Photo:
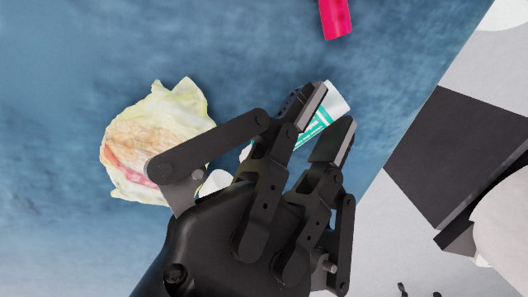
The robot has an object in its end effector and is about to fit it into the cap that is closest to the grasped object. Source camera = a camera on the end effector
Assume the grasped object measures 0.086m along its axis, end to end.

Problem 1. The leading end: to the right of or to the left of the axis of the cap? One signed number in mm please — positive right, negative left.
6.2

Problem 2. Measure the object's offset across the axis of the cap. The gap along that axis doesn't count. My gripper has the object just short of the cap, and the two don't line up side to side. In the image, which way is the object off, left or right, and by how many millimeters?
Right, 6.2 mm

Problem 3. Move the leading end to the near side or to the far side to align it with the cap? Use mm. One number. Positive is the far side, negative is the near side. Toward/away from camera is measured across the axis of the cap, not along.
3.4

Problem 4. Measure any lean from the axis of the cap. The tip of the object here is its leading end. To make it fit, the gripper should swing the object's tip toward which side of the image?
Right
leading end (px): (247, 164)
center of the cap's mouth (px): (224, 180)
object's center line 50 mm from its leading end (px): (296, 126)
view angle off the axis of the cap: 55°
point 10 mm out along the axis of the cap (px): (230, 172)
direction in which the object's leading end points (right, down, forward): [-0.75, 0.57, 0.33]
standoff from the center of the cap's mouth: 28.2 mm
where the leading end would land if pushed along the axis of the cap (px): (229, 186)
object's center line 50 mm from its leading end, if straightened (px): (285, 116)
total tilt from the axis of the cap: 13°
